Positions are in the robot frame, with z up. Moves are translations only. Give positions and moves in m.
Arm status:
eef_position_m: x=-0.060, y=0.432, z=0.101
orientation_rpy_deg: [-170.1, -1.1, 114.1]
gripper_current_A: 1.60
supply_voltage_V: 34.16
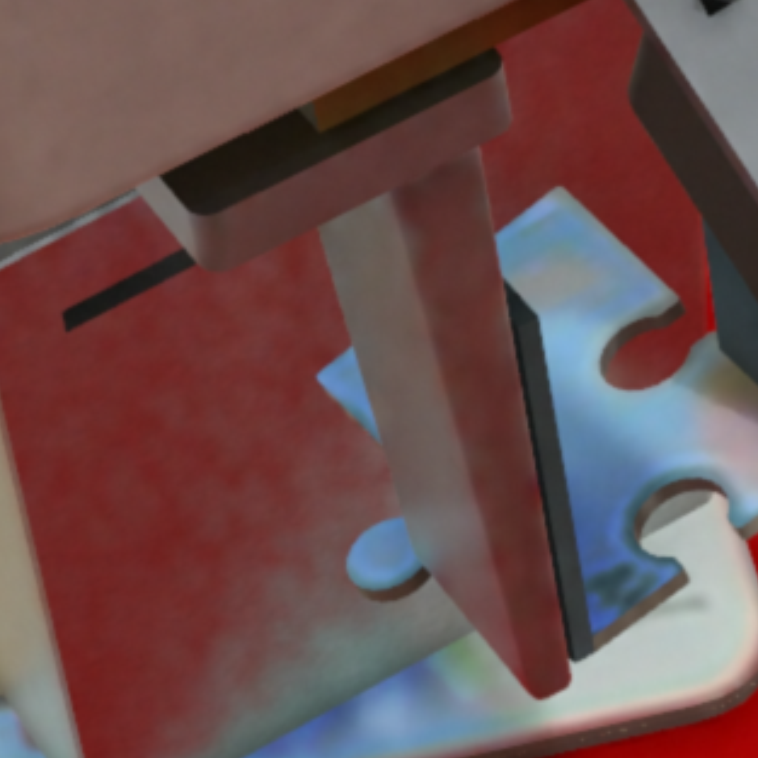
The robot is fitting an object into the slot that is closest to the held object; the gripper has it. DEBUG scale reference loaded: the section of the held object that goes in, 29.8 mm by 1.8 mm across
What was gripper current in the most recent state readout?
1.60 A

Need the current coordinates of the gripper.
x=-0.060, y=0.432, z=0.101
